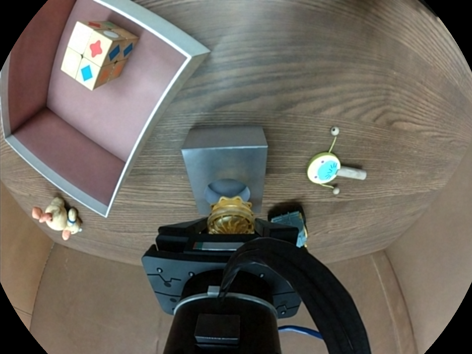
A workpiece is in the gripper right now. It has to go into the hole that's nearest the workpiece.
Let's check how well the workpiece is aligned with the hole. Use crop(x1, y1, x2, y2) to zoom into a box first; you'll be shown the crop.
crop(180, 160, 280, 260)
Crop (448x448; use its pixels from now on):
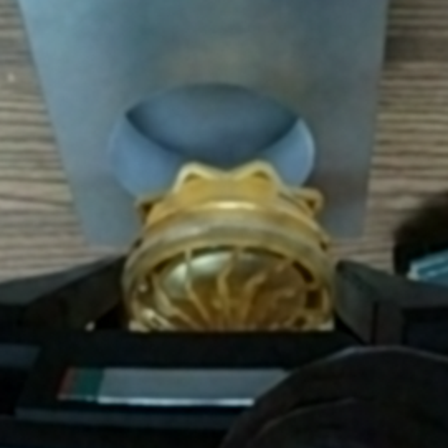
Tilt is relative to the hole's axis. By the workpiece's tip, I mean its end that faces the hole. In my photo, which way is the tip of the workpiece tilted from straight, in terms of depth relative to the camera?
Away from the camera
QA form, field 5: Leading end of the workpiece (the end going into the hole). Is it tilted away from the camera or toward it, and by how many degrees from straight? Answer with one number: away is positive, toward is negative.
5.2°
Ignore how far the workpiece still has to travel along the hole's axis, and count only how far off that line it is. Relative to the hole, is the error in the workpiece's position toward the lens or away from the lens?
Away from the lens
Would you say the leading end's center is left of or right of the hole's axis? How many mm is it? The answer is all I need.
5 mm right
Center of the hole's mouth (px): (211, 158)
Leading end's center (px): (231, 230)
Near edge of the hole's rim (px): (211, 82)
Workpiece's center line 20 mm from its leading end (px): (230, 293)
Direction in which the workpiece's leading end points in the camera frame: [-0.01, -0.60, 0.80]
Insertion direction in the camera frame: [-0.01, -0.67, 0.74]
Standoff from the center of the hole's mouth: 16 mm
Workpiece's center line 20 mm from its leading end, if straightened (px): (231, 297)
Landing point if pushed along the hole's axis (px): (231, 183)
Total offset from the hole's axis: 11 mm
